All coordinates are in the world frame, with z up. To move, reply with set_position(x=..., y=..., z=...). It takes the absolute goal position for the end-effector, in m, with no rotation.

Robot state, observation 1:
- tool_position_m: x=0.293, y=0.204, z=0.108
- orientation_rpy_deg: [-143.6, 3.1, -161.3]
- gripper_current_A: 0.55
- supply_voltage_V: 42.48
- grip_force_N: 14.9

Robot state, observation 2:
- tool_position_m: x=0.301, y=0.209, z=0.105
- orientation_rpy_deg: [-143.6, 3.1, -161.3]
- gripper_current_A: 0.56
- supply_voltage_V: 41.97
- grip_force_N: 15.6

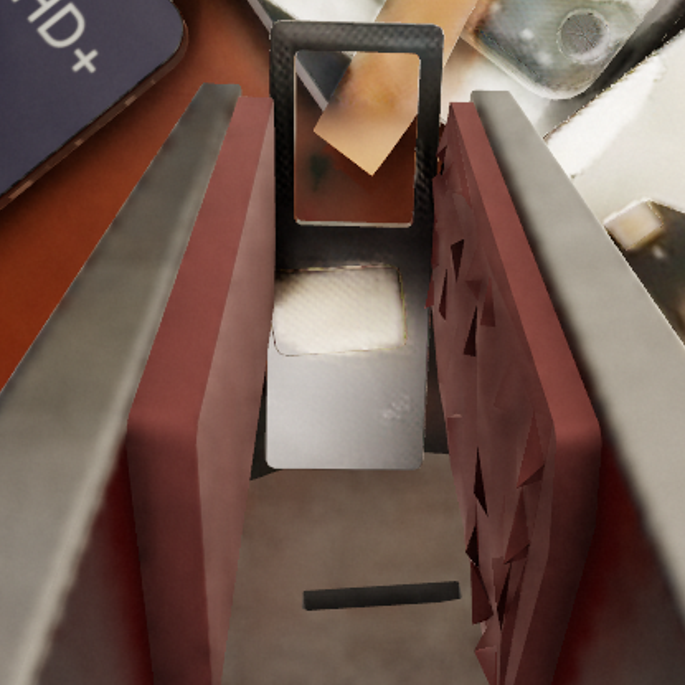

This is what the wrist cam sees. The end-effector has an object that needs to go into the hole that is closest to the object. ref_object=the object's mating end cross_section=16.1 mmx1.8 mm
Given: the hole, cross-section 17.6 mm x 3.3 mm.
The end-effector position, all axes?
x=0.301, y=0.209, z=0.105

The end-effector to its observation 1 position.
set_position(x=0.293, y=0.204, z=0.108)
